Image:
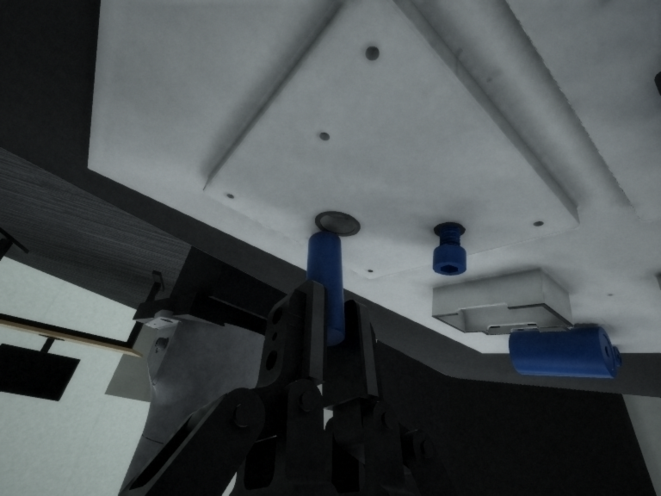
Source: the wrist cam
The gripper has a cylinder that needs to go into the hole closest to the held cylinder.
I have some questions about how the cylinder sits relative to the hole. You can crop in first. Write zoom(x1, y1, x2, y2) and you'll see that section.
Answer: zoom(270, 210, 380, 320)
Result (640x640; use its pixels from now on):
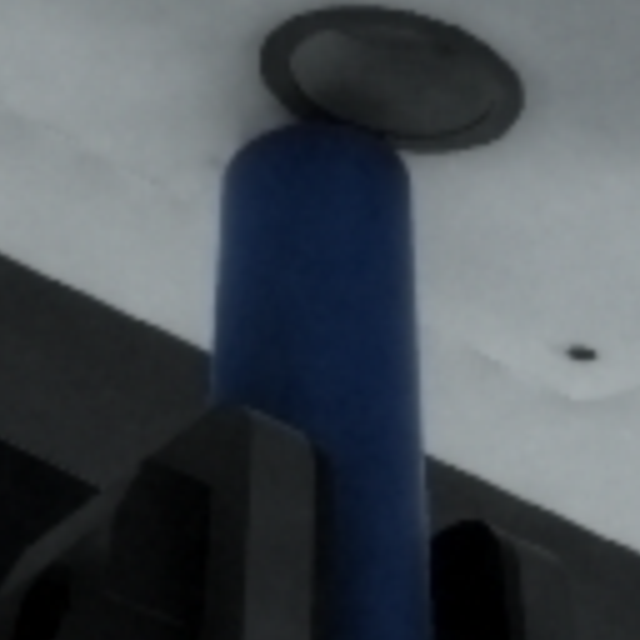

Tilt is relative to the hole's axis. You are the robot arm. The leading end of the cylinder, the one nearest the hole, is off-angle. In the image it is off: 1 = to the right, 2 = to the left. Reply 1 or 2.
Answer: 2

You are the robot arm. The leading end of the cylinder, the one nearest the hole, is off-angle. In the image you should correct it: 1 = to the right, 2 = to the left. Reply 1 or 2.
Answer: 1

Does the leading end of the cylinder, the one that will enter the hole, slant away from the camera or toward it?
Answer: away

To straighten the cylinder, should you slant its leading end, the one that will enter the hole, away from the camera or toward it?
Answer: toward

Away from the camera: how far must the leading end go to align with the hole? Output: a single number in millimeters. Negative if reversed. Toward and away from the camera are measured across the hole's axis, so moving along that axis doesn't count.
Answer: -9.8

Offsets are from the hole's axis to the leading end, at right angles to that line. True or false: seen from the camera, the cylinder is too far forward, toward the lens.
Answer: False
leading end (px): [316, 185]
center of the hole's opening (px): [390, 85]
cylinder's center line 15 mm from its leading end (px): [317, 323]
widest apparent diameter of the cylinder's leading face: 190 px
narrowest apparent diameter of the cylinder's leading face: 131 px
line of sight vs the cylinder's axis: 46.2°
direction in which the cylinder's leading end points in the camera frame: [-0.02, -0.73, 0.68]
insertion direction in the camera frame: [0.18, -0.87, 0.45]
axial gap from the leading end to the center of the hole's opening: 5.2 mm
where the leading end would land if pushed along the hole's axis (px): [327, 132]
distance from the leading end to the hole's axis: 10.7 mm
